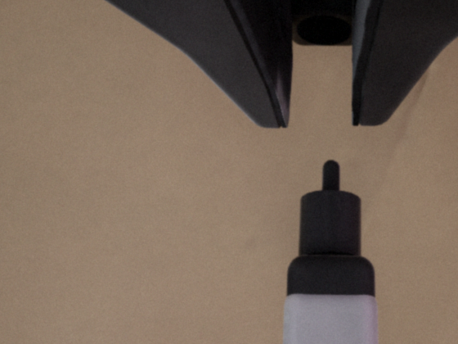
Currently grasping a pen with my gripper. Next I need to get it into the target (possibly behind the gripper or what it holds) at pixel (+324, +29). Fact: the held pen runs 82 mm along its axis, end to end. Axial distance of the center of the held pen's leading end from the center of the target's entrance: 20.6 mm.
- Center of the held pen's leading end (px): [331, 160]
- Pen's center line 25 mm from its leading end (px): [330, 317]
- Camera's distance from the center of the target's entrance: 12.2 cm
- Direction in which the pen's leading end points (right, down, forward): [0.02, -0.93, 0.37]
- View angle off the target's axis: 66°
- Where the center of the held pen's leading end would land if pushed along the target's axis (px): [334, 38]

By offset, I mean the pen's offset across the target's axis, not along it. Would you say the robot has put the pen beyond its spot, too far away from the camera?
Yes

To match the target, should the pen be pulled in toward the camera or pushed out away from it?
Pulled in

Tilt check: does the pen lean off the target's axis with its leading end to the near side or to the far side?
Far side
